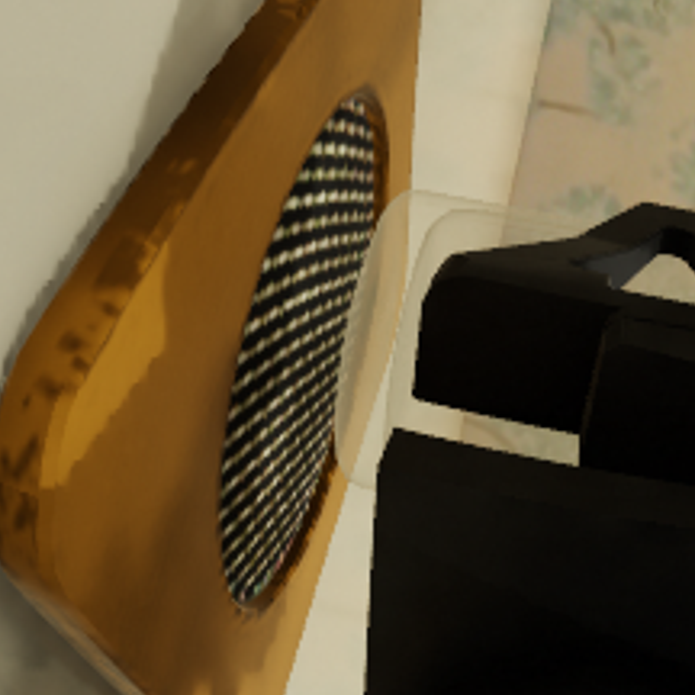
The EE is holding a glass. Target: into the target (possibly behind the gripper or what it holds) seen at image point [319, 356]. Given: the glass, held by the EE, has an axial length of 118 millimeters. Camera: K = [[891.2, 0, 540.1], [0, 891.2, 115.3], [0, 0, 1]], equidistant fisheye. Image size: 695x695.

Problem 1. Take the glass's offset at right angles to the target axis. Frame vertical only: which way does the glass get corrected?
Toward the bottom

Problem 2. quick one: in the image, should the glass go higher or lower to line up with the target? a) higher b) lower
b

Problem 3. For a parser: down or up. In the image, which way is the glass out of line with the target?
up

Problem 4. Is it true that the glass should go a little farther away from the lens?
No

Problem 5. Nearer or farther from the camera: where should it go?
nearer
